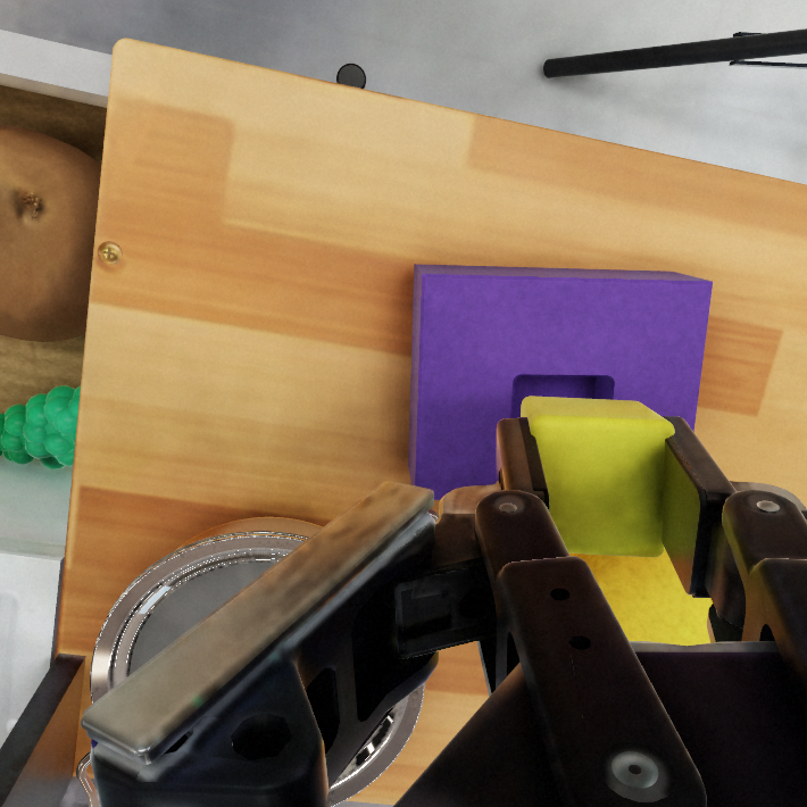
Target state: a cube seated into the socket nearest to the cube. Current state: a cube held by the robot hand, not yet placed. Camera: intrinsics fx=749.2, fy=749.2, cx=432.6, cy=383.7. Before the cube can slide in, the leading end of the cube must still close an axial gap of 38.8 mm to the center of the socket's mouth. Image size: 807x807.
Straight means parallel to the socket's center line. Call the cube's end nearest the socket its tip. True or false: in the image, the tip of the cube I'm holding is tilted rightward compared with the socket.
True

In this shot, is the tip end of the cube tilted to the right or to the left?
It's tilted to the right.

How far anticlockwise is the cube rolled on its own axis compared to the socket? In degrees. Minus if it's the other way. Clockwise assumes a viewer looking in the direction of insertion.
0

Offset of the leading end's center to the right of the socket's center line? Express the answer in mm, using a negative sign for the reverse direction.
-6.4

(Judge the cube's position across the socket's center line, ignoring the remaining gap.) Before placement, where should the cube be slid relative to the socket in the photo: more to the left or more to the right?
It should be slid more to the right.

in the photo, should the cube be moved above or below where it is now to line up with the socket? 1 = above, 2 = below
2

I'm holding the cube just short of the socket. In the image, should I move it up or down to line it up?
down

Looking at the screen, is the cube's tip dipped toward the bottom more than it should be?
Yes

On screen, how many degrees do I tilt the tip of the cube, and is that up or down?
7°, up
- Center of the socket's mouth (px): (560, 424)
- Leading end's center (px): (577, 456)
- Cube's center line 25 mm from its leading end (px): (596, 483)
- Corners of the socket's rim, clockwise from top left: (513, 374), (615, 375), (605, 473), (506, 473)
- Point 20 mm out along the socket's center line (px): (580, 447)
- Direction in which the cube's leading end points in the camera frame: [0.03, -0.14, 0.99]
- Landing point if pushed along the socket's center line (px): (540, 411)
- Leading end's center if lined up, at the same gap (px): (602, 472)
